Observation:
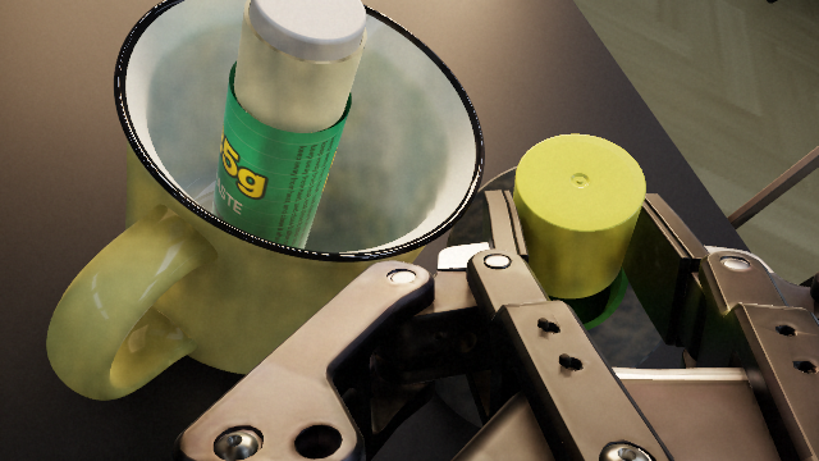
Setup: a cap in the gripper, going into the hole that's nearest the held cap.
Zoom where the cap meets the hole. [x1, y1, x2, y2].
[460, 150, 690, 380]
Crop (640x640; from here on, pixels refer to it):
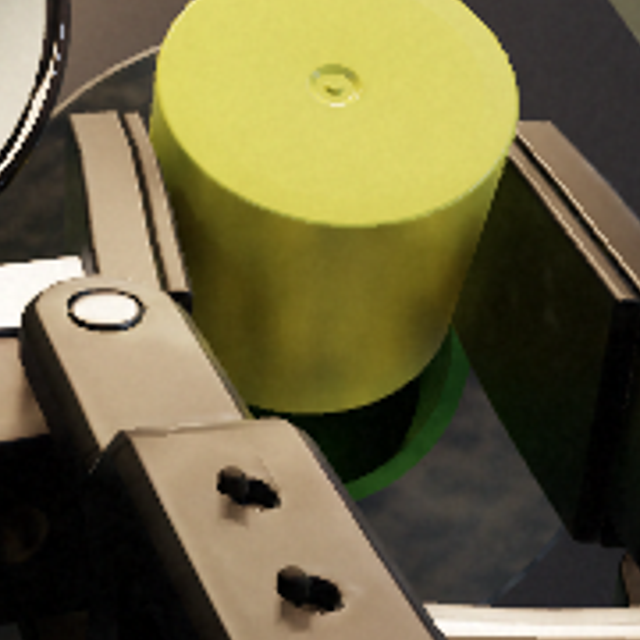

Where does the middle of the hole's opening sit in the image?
[281, 327]

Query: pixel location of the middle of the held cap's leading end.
[291, 278]

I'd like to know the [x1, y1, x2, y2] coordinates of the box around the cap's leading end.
[134, 155, 452, 414]

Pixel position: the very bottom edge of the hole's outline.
[292, 493]

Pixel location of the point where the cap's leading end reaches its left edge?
[134, 279]

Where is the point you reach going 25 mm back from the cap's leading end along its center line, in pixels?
[328, 114]

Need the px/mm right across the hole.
10.0

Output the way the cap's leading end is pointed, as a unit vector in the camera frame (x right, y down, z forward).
[0.06, 0.58, 0.81]

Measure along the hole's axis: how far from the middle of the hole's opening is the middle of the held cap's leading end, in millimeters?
Hard to tell when looking along the axis: about 0 to 20 mm. A look from the side would help.

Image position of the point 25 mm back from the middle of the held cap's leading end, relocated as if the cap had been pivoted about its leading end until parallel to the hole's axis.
[325, 204]

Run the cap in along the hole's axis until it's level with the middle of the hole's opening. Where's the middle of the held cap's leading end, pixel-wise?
[280, 304]

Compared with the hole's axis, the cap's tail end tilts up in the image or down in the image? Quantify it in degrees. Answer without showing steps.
Up, 19.6°

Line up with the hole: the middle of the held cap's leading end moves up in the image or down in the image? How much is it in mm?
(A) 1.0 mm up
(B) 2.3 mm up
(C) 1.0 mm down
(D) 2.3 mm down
D

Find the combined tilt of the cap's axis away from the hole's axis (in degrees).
19.8°
